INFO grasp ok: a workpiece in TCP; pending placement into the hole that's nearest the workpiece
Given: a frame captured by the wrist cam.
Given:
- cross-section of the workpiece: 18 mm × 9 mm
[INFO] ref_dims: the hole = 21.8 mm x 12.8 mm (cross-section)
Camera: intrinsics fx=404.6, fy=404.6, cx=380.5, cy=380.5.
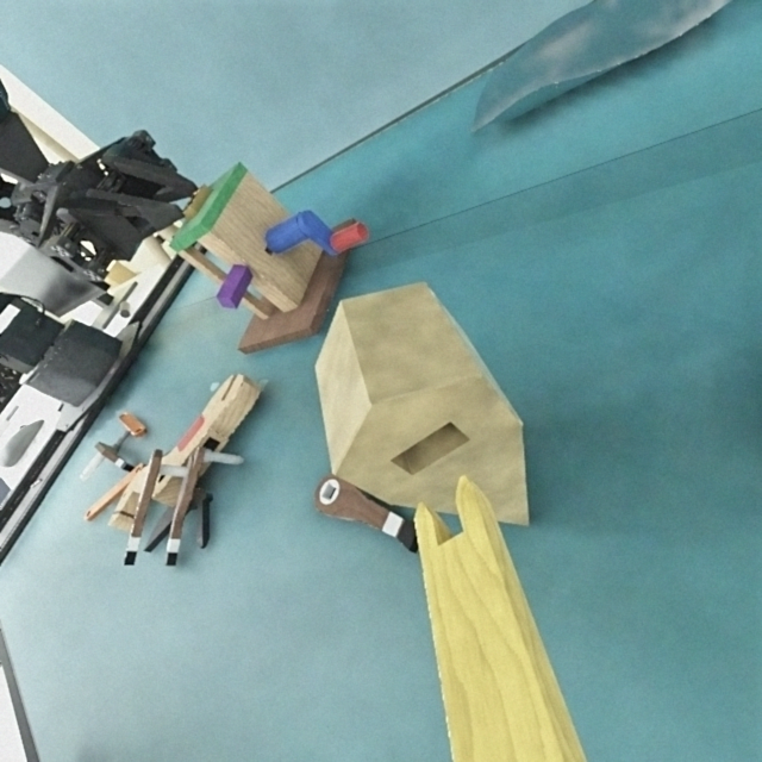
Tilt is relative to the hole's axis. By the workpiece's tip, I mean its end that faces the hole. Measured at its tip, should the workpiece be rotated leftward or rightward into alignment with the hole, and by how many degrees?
Leftward, 5°
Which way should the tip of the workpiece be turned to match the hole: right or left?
Left
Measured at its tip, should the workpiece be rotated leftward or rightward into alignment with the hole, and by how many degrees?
Leftward, 5°
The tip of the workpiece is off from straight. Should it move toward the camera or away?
toward
